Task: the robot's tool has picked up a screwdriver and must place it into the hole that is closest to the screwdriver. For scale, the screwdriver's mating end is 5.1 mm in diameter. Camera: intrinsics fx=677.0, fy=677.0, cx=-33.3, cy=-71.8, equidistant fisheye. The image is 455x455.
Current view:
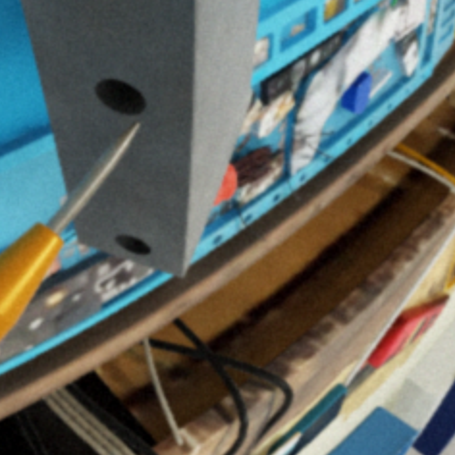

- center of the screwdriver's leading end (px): (137, 122)
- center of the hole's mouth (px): (120, 97)
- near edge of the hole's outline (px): (126, 83)
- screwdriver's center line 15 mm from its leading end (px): (66, 213)
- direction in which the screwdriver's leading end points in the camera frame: [0.65, -0.70, 0.31]
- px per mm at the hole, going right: 7.5
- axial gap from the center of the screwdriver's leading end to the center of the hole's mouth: 1.8 mm
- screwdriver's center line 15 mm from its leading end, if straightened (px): (90, 217)
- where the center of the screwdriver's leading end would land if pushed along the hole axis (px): (142, 112)
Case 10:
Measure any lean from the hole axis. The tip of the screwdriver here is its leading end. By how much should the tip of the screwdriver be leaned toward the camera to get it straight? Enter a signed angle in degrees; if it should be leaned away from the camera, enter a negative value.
-17°
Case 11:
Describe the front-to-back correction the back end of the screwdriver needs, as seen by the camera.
Leaning toward the camera
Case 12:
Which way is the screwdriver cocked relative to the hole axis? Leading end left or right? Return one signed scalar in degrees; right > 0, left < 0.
11
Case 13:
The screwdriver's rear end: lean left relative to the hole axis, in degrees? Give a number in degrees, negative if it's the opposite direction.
11
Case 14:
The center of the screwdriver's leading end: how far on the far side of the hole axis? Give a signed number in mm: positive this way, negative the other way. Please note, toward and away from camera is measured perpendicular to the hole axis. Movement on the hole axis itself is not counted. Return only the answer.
1.0
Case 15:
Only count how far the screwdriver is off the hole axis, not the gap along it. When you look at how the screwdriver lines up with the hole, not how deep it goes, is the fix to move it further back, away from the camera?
No
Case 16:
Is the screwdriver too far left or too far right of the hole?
right
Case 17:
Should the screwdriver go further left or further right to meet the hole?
left
